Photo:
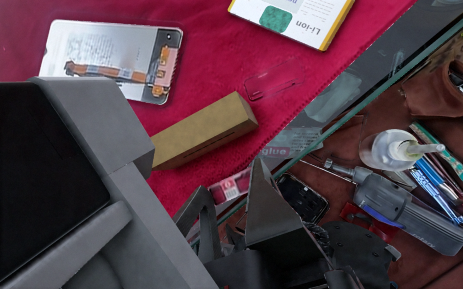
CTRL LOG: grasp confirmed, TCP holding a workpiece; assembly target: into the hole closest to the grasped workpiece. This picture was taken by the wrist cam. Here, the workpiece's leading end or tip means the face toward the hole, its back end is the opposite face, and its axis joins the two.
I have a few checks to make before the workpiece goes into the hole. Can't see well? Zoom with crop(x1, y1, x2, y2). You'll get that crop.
crop(160, 90, 300, 230)
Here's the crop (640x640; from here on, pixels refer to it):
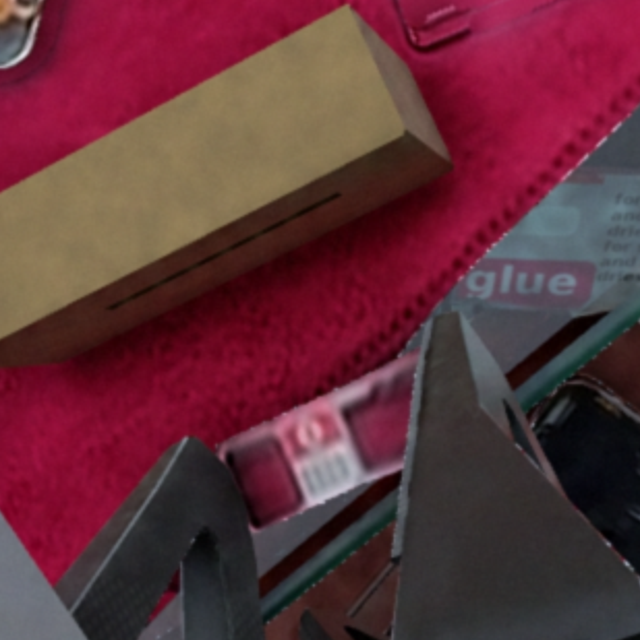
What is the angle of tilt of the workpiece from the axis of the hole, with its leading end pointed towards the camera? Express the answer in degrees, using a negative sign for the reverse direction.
1
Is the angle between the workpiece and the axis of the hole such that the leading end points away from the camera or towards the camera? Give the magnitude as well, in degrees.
Towards, 1°
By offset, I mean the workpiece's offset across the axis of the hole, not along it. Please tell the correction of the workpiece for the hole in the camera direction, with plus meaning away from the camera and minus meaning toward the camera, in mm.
+6 mm
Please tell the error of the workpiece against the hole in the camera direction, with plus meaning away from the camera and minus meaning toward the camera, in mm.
-6 mm
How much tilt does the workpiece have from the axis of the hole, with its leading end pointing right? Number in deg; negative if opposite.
-1
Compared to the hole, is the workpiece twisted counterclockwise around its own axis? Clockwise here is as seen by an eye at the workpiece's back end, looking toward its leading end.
Yes
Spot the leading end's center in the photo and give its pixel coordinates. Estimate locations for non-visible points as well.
(328, 388)
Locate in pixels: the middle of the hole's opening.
(220, 253)
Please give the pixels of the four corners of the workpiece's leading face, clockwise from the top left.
(212, 442), (449, 331), (452, 330), (217, 440)
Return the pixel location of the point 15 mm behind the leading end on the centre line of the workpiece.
(369, 479)
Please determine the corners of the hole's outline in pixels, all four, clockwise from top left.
(102, 309), (338, 192), (343, 194), (112, 309)
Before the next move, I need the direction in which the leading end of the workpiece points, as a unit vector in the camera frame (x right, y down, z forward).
[-0.41, -0.90, 0.15]
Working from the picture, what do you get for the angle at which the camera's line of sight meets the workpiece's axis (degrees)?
88°
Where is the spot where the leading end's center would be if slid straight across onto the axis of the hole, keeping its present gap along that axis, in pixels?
(286, 408)
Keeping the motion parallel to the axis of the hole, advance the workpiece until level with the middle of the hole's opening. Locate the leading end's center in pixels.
(259, 228)
